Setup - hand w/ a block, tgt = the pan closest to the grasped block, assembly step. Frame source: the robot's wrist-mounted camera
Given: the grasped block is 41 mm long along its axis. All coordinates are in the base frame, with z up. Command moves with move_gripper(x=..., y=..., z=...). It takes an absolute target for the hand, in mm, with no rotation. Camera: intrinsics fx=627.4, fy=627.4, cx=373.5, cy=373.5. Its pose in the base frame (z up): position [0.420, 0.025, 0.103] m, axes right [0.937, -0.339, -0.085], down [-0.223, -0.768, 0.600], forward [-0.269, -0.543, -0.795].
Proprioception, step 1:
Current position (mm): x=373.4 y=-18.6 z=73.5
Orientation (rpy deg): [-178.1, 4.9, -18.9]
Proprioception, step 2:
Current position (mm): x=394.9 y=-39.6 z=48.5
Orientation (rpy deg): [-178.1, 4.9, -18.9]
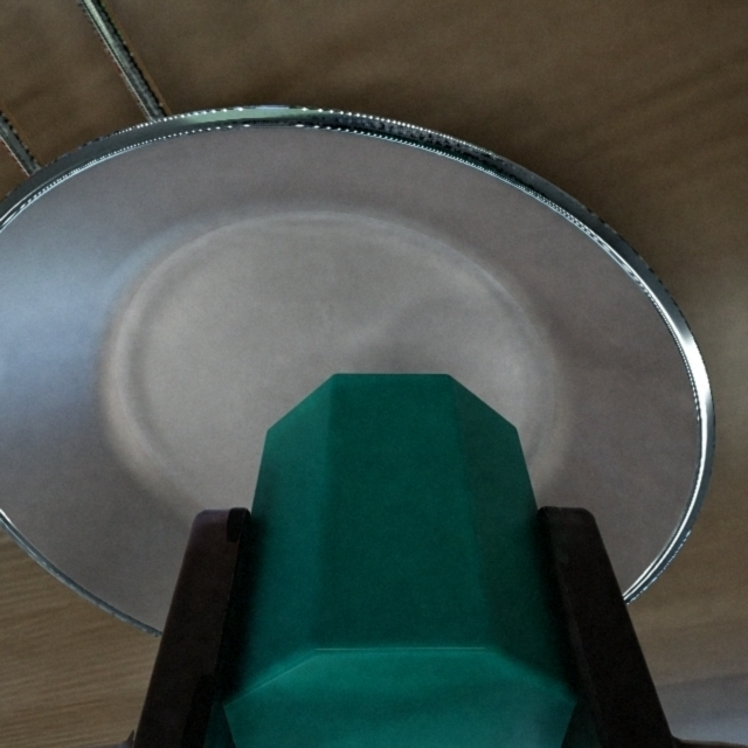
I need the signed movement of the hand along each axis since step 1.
x=21.5 y=-21.0 z=-25.0
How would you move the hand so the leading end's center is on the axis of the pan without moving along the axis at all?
move_gripper(x=376.0, y=-50.6, z=48.5)
